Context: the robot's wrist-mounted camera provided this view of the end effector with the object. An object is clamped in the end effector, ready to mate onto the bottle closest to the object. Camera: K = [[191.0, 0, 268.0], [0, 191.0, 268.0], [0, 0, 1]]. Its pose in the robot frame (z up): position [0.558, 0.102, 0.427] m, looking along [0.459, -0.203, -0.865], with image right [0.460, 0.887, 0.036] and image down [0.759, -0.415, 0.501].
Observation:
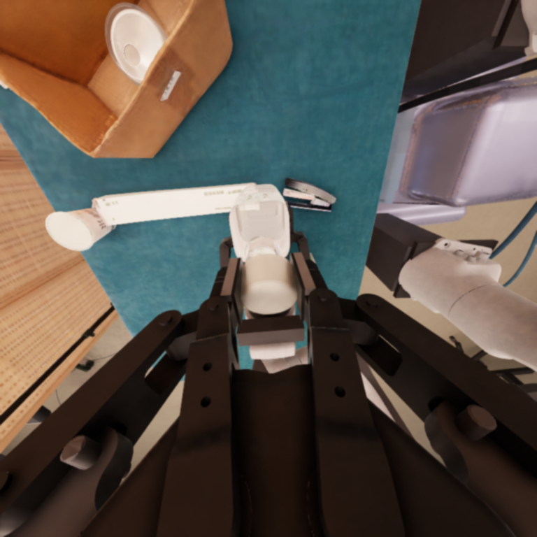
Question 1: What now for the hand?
Tilt the object's rear end 17 deg toward the viewer, pivoting on its leading end. Move the object 2.7 mm to the left and 2.6 mm away from the viewer. Then push it straight on.
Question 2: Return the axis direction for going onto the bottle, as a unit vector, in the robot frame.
[0.00, 0.00, -1.00]
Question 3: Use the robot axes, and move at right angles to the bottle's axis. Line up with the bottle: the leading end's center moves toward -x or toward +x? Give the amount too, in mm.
+x, 1.2 mm
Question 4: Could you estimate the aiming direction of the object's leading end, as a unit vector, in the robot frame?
[-0.26, 0.11, -0.96]
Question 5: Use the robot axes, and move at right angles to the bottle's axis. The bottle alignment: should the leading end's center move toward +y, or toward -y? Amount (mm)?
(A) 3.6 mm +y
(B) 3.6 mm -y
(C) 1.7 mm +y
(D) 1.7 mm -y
B
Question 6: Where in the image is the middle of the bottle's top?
[262, 262]
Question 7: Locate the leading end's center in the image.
[267, 272]
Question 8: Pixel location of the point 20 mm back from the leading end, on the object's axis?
[269, 299]
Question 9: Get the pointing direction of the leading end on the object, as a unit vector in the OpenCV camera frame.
[-0.05, -0.73, 0.69]
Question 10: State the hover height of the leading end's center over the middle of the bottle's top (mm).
19.3 mm
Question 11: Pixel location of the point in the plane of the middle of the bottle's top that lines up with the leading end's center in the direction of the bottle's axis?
[266, 258]
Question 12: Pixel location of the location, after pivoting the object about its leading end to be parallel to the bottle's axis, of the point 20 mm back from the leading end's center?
[268, 292]
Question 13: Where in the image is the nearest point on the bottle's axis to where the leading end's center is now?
[263, 276]
